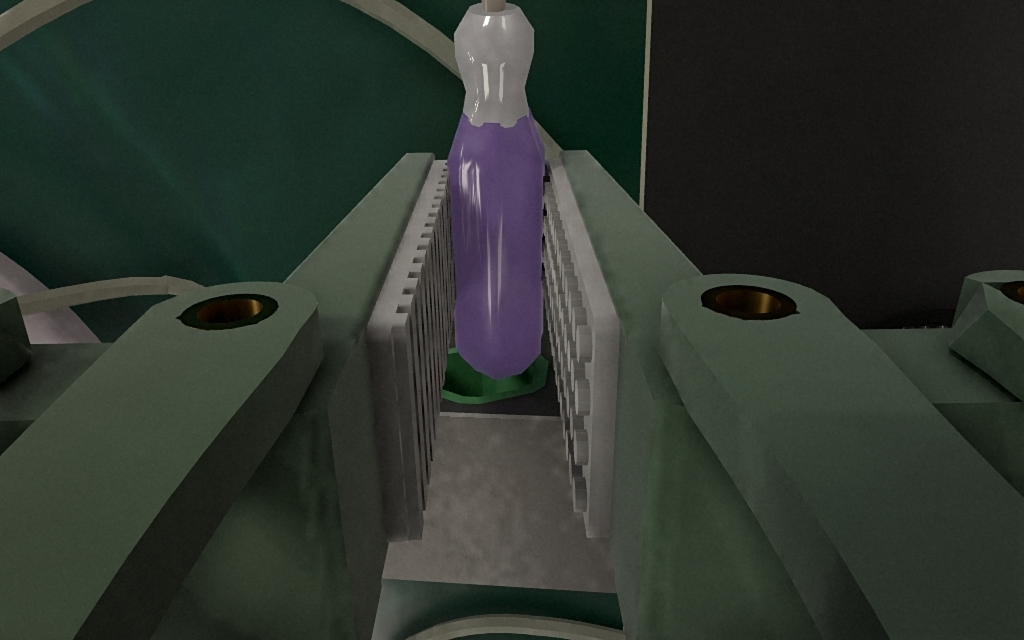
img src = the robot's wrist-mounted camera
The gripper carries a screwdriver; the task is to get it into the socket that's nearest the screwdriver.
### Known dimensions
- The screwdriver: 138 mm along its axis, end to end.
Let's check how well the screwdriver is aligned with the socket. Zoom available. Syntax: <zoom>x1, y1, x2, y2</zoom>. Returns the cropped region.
<zoom>260, 70, 720, 530</zoom>
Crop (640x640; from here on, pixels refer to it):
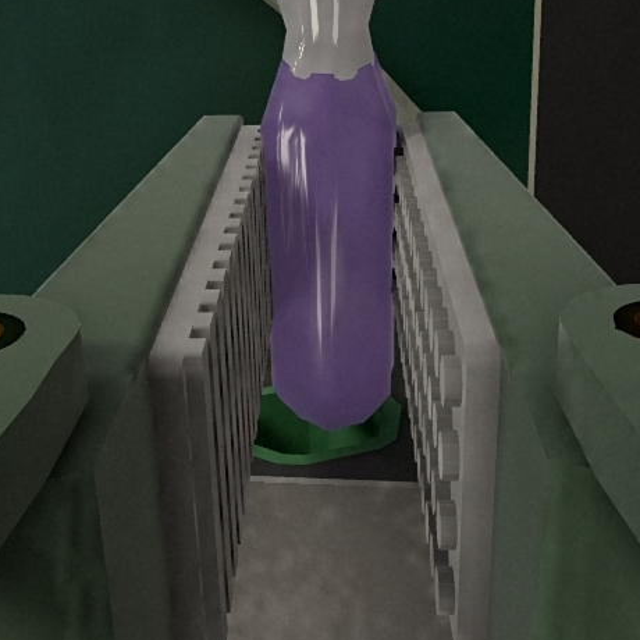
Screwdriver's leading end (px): (334, 404)
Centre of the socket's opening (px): (306, 418)
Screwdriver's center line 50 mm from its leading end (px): (327, 36)
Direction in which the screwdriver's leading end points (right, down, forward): [0.00, 0.79, 0.61]
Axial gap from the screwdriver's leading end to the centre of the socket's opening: 2.4 mm
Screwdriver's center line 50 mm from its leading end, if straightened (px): (325, 8)
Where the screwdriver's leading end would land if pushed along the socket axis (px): (334, 420)
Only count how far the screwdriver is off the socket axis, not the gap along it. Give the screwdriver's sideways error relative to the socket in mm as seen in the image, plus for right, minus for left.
+3.7 mm
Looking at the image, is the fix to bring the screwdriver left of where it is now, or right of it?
The fix is to bring it left.
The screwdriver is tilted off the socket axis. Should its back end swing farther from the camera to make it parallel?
Yes
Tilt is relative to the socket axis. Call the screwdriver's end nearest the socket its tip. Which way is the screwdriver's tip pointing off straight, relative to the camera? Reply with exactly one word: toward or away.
away
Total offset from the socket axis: 3.8 mm
